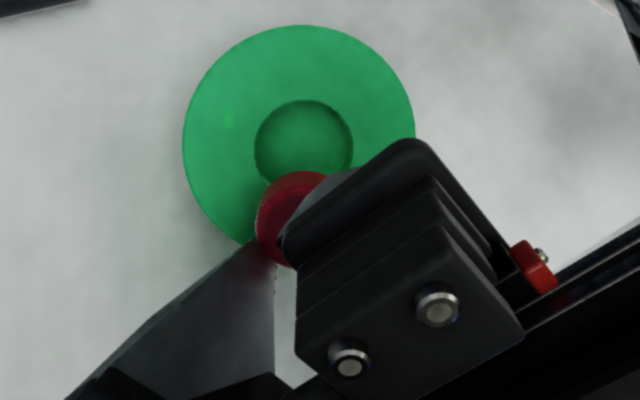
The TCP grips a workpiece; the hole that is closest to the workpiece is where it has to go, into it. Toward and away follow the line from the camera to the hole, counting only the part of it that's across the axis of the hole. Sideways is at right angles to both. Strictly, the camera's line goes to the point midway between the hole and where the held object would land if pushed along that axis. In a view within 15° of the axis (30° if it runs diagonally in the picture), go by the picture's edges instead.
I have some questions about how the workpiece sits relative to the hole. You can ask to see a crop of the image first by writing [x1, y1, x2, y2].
[130, 0, 490, 360]
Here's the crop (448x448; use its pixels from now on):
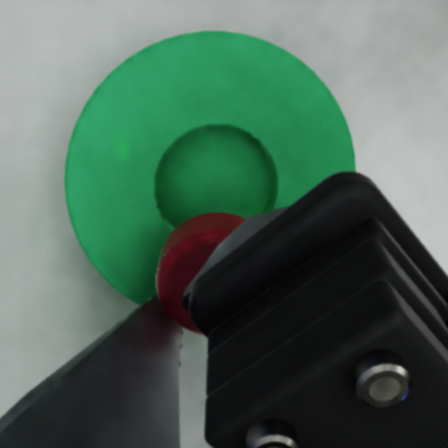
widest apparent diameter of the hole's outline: 126 px
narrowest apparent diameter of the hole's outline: 122 px
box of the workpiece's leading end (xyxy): [160, 212, 276, 314]
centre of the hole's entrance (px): (217, 187)
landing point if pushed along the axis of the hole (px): (214, 256)
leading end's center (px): (218, 265)
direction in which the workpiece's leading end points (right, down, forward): [0.00, -0.46, 0.89]
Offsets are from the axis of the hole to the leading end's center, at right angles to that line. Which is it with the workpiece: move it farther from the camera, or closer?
Move it closer to the camera, 16.5 mm.
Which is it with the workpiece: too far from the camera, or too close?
Too far from the camera, 16.5 mm.
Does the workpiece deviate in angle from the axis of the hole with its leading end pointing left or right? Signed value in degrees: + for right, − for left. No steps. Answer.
14
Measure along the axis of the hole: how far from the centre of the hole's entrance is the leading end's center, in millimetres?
Hard to tell when looking along the axis: roughly 0 to 12 mm. A look from the side would settle it.
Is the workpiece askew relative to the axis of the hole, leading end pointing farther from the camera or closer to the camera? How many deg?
4 degrees closer
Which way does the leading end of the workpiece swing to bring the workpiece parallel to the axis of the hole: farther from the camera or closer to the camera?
farther
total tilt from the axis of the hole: 14 degrees
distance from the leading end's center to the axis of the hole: 19.3 mm
